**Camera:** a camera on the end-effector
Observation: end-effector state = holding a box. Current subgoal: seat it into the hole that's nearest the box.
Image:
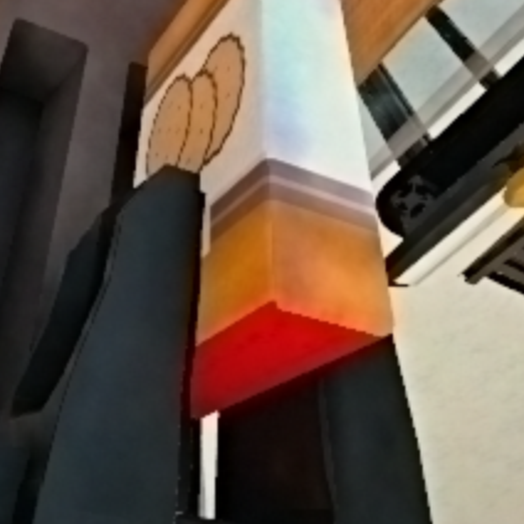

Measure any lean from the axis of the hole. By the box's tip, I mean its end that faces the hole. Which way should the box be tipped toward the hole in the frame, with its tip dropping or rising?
rising
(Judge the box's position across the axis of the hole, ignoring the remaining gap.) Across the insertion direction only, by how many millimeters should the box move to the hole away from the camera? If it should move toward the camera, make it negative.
-2 mm
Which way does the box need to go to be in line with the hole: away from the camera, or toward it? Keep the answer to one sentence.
It needs to go toward the camera.
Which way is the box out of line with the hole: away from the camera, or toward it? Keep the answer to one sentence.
It is out of line away from the camera.
